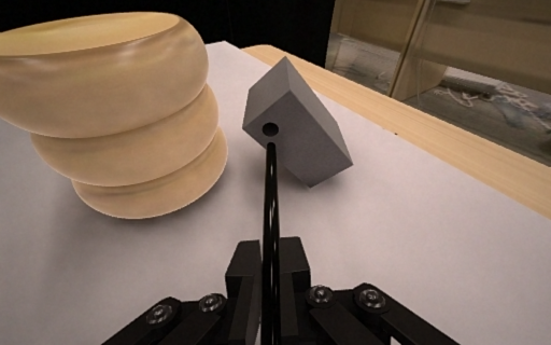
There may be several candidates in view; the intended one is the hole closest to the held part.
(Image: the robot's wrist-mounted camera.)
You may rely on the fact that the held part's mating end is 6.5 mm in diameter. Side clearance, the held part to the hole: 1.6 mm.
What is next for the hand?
Shift the held part 7.2 mm closer to the camera. Then slide it straight in.
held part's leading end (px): [270, 143]
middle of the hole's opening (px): [270, 129]
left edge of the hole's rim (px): [261, 129]
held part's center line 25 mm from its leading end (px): [271, 173]
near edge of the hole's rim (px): [270, 122]
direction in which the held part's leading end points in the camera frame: [-0.02, -0.69, 0.72]
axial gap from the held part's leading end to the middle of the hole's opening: 3.8 mm
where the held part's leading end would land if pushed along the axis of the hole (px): [271, 140]
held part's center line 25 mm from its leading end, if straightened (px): [270, 173]
